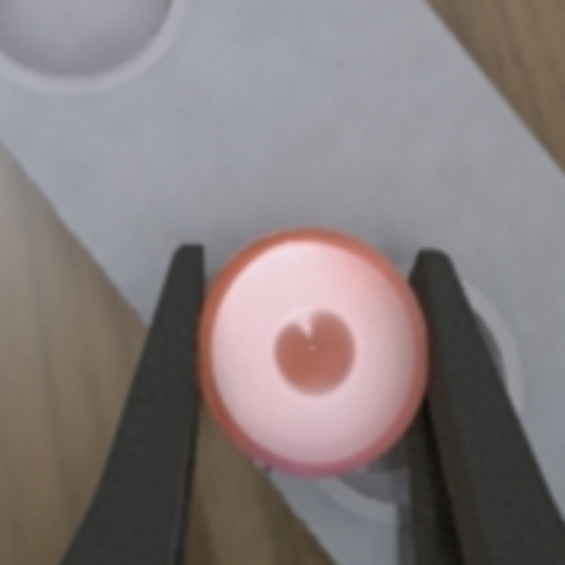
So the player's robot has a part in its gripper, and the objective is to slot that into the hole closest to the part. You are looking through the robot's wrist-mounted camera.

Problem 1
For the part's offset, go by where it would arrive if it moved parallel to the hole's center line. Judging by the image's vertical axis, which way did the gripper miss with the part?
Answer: Up
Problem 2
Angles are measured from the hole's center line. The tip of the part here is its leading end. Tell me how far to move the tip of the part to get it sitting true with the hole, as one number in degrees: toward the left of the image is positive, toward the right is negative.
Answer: 10°
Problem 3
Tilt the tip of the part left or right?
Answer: Left
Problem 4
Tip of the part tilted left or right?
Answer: Right
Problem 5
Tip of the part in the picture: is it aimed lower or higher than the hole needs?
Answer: lower
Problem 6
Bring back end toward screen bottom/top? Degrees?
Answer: Toward screen bottom, 7°
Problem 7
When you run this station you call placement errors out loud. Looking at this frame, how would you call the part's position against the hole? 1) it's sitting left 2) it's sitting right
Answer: 1
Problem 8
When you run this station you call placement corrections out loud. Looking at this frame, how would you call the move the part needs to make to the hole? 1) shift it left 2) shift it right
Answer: 2
